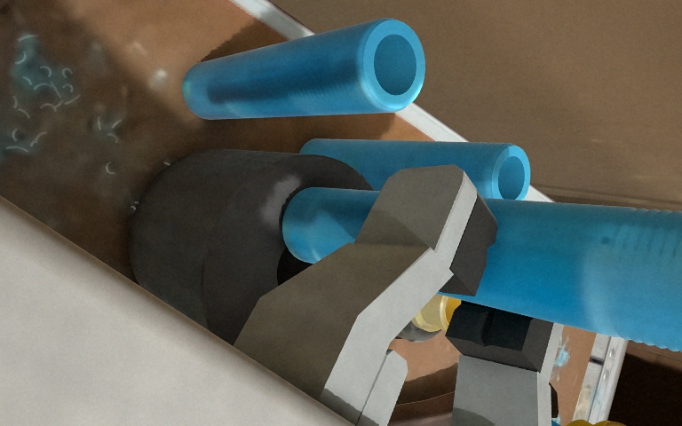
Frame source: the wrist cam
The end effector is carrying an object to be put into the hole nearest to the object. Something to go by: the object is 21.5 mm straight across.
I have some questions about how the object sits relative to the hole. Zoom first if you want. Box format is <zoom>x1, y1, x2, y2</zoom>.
<zoom>220, 0, 600, 380</zoom>
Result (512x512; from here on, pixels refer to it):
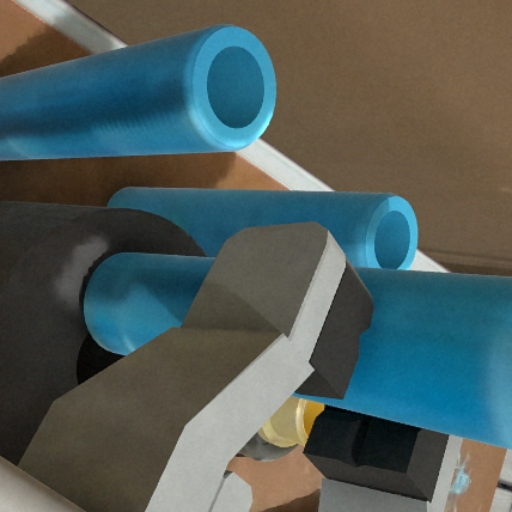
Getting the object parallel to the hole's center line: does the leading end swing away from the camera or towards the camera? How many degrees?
1° away
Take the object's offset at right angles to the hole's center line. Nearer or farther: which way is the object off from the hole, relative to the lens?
Nearer
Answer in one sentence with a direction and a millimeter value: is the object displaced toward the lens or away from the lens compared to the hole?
It is displaced 5.7 mm toward the lens.
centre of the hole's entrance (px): [120, 362]
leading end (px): [124, 302]
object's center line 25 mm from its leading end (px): [206, 315]
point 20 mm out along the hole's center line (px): [178, 383]
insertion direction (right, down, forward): [-0.62, -0.12, 0.77]
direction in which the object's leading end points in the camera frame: [-0.65, -0.08, 0.75]
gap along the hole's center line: 2.8 mm
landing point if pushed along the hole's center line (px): [116, 300]
